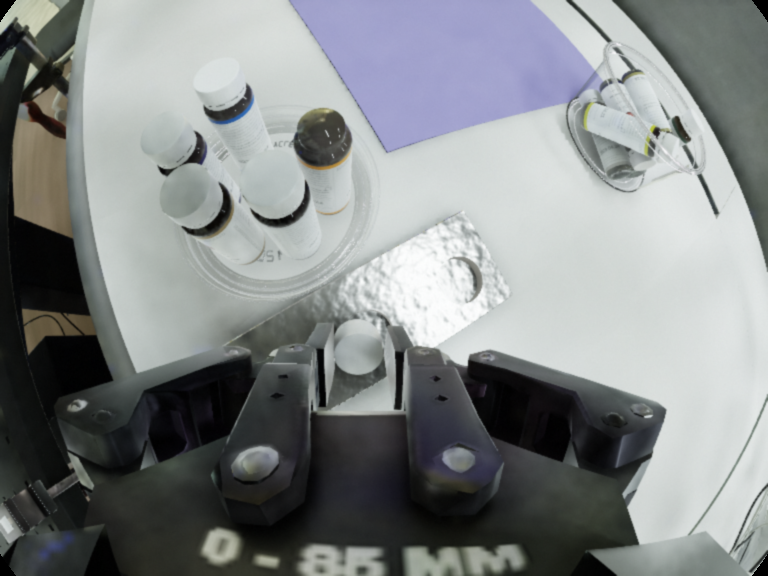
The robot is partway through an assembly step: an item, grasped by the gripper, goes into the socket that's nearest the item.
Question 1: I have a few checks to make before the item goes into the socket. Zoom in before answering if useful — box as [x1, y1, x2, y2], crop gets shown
[290, 260, 430, 400]
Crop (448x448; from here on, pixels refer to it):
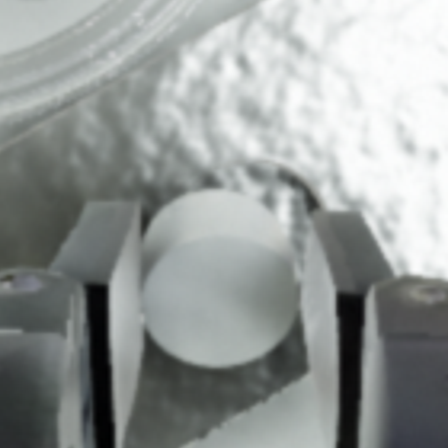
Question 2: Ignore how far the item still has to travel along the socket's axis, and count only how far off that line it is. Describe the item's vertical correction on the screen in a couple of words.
Move it up
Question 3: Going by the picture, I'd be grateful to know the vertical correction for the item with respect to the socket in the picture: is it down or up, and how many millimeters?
Up, 1.5 mm
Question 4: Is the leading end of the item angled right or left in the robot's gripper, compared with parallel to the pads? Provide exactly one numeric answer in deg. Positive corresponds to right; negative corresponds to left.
-5
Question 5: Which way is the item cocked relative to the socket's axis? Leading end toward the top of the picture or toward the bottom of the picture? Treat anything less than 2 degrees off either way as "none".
up
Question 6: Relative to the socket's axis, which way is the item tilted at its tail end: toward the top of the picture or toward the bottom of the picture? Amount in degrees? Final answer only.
down, 28 degrees
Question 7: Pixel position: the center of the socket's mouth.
(252, 241)
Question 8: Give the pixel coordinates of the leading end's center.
(213, 253)
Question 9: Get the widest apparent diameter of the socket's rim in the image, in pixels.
165 px
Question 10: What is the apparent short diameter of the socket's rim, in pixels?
164 px
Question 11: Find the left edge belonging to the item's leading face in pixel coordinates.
(140, 254)
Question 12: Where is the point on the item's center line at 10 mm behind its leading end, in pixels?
(218, 290)
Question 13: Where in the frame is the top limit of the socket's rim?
(253, 158)
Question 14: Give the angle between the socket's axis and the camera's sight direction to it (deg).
4 degrees
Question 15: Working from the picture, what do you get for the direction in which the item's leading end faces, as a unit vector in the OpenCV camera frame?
[-0.14, -0.36, 0.92]
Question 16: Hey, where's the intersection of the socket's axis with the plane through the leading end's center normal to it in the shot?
(258, 243)
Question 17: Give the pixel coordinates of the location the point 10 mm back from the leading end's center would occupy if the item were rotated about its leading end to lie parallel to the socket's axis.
(215, 255)
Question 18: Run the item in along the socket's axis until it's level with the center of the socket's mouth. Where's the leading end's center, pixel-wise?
(211, 250)
